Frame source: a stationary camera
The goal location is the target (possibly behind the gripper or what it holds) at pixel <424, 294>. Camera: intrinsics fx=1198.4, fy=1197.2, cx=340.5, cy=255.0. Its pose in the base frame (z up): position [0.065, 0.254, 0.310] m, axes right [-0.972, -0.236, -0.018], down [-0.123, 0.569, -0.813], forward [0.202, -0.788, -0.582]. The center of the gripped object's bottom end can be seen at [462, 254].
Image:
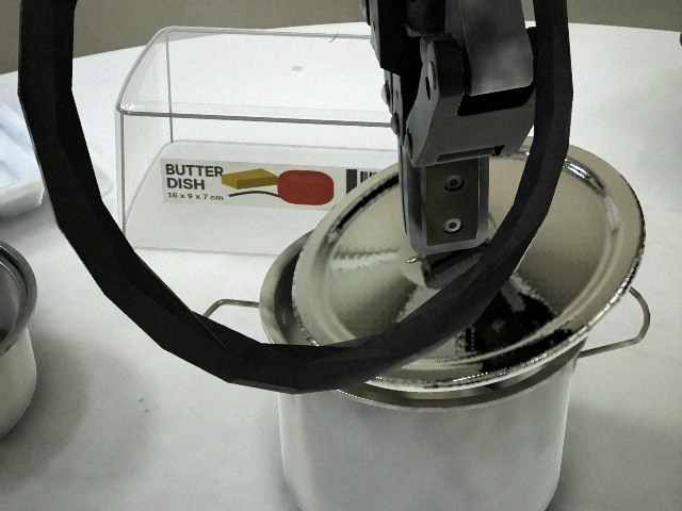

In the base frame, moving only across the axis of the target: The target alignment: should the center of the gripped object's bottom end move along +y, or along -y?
-y
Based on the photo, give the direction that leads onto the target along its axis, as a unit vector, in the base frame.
[0.00, 0.00, -1.00]
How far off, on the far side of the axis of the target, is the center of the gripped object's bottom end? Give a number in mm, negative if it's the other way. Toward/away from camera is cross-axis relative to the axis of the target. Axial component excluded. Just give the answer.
-3
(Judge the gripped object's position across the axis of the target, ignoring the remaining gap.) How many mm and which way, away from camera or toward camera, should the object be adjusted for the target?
3 mm away from the camera.
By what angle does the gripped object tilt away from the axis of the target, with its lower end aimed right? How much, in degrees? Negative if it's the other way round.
16
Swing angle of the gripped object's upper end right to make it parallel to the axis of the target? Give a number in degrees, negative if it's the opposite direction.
16
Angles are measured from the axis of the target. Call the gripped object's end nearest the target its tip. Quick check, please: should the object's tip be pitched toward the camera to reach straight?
Yes
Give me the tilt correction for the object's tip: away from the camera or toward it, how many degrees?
Toward the camera, 7°
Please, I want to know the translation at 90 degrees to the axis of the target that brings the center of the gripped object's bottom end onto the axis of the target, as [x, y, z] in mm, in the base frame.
[10.7, -1.3, 0.0]
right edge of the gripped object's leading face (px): [645, 223]
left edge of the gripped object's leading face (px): [294, 282]
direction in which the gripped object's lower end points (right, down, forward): [0.30, 0.72, 0.63]
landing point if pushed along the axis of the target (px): [460, 302]
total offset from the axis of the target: 11 mm
